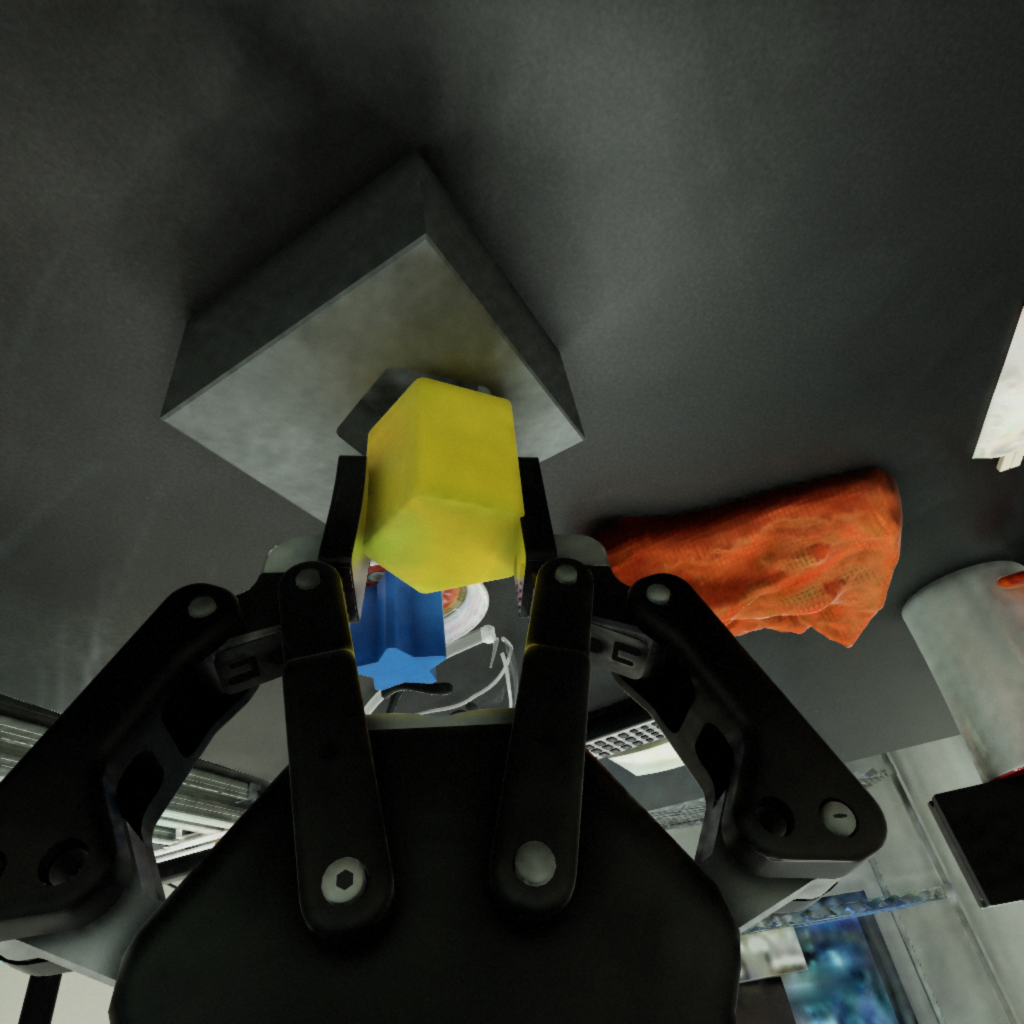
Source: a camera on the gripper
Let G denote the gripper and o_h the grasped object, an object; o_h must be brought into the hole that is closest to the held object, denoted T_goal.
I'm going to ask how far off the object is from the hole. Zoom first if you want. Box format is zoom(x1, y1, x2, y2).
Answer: zoom(250, 210, 650, 610)
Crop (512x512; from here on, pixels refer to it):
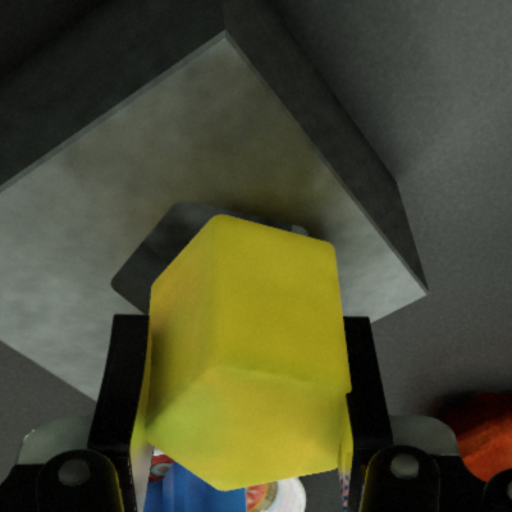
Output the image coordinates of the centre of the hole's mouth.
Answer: (218,280)
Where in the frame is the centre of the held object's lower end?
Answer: (250,286)
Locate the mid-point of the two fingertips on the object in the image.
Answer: (244,351)
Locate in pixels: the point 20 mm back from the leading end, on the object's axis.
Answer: (251,355)
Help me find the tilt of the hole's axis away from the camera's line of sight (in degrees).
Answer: 44
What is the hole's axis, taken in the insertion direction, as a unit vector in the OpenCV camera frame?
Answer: [-0.14, -0.78, 0.61]
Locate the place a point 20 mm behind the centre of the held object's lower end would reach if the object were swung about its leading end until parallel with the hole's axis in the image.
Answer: (258,356)
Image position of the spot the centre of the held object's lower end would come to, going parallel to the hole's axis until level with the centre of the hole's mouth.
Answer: (249,279)
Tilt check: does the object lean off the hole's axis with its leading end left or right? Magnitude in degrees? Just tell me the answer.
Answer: 4° right
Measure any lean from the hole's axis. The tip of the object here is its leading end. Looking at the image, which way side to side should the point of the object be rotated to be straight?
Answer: Left
